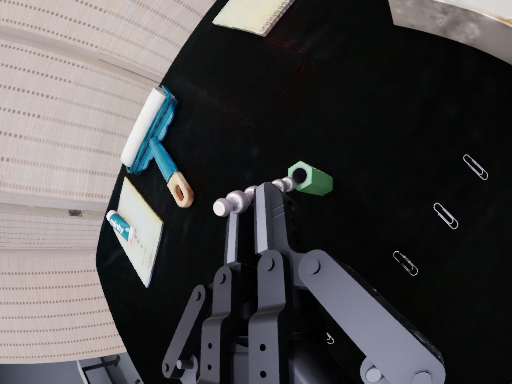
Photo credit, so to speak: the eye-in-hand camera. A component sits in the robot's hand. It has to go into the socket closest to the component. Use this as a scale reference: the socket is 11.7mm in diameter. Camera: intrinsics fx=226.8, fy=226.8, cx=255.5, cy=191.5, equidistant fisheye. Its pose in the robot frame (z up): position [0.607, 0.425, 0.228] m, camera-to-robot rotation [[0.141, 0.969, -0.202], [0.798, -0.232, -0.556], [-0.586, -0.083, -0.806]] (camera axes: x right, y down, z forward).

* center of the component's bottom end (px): (288, 183)
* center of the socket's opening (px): (299, 175)
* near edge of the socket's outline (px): (306, 177)
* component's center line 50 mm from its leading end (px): (253, 196)
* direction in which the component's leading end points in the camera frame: [0.49, -0.16, 0.85]
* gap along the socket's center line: 3.5 mm
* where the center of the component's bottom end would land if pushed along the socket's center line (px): (291, 184)
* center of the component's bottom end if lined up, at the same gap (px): (297, 175)
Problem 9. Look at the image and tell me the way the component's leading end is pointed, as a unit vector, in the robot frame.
[-0.26, -0.04, -0.96]
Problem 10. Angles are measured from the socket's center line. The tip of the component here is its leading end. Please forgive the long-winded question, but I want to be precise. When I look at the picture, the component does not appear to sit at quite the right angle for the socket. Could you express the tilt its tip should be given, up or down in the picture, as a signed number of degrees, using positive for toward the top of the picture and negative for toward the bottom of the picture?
-12°
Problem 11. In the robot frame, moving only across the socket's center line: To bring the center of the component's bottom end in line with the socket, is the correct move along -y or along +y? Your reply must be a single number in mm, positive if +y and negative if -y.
7.8
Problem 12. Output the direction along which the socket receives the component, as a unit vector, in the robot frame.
[0.00, 0.00, -1.00]
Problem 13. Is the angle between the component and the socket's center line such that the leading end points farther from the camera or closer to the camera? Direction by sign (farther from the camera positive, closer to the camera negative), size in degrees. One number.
10
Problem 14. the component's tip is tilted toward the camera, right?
no
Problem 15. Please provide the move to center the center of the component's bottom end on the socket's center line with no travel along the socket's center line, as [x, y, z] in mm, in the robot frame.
[-4.5, 7.8, 0.0]
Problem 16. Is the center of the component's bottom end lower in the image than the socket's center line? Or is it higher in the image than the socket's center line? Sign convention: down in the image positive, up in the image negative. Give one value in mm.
7.8
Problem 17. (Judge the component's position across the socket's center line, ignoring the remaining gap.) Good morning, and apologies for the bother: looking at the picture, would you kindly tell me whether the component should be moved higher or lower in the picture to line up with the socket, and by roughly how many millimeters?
Higher, by 7.8 mm
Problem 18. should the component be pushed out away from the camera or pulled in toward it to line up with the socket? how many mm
pulled in toward the camera, 4.6 mm
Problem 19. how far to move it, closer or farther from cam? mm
closer, 4.6 mm
